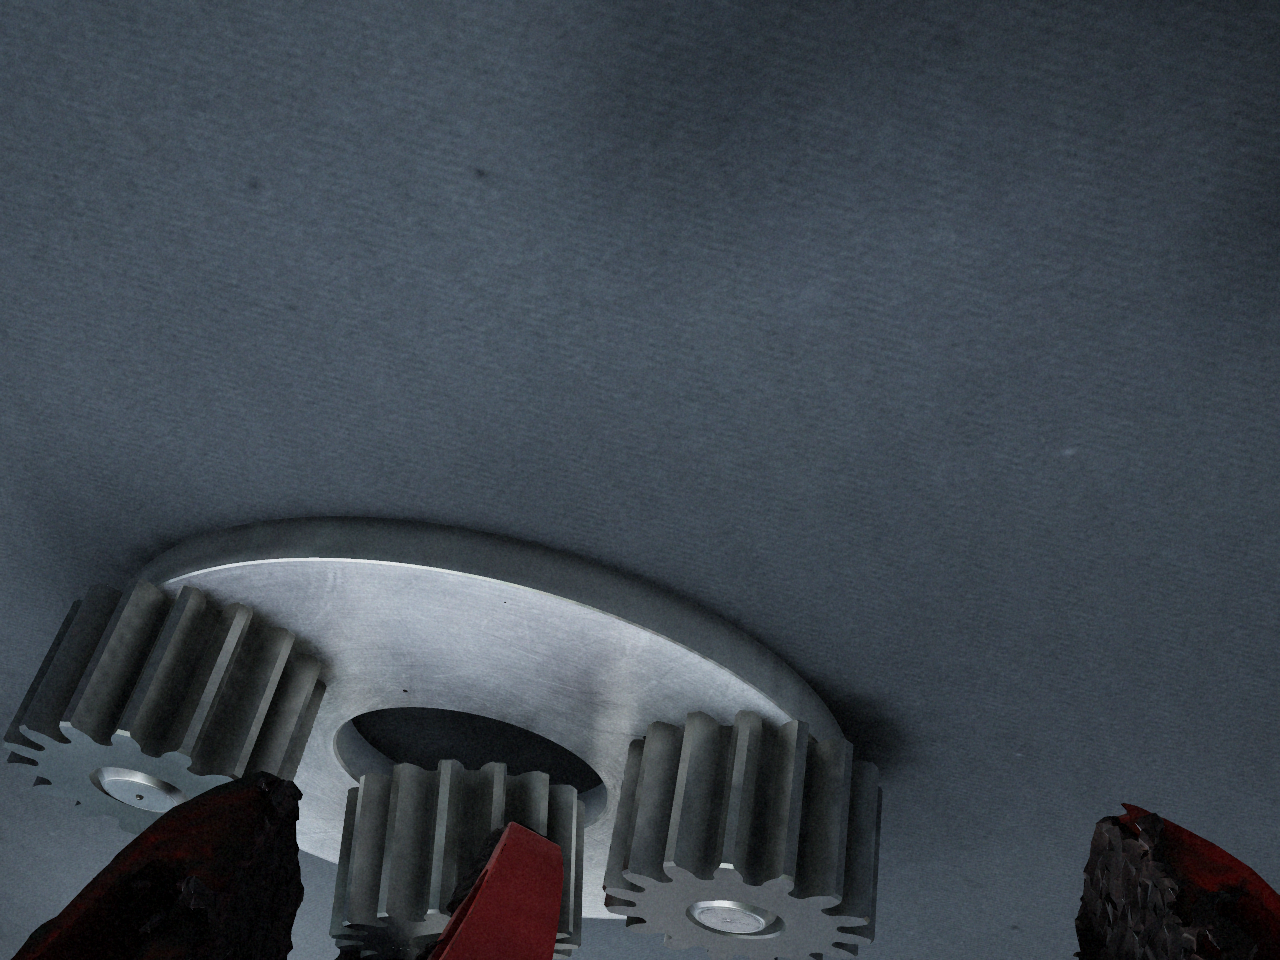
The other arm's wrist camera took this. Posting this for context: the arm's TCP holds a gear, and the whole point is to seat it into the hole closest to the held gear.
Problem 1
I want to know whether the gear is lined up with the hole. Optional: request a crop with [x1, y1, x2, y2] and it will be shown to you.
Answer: [260, 460, 760, 960]
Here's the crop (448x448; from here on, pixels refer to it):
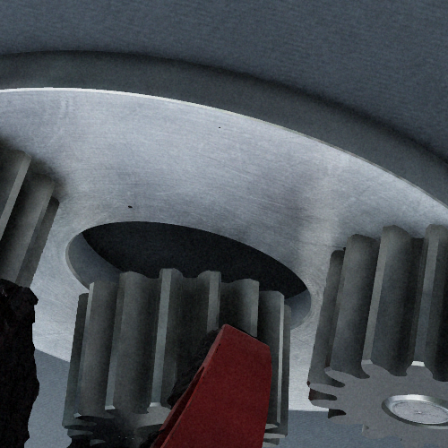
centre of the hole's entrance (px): (188, 283)
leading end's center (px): (185, 304)
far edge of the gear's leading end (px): (176, 336)
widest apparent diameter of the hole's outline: 248 px
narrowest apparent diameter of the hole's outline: 101 px
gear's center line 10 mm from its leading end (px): (181, 354)
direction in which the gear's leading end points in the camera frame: [0.00, -0.84, 0.54]
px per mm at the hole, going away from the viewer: 2.0
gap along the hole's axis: 4.6 mm
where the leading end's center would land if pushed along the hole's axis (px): (191, 283)
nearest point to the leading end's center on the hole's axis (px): (183, 305)
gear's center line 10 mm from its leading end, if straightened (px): (173, 352)

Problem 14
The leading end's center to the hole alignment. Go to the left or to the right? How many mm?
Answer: left, 0.5 mm

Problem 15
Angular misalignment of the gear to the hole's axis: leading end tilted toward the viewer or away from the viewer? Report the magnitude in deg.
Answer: toward, 3.0 deg

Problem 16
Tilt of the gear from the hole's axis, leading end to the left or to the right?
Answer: left

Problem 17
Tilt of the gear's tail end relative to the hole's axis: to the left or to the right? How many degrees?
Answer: right, 10.1 deg
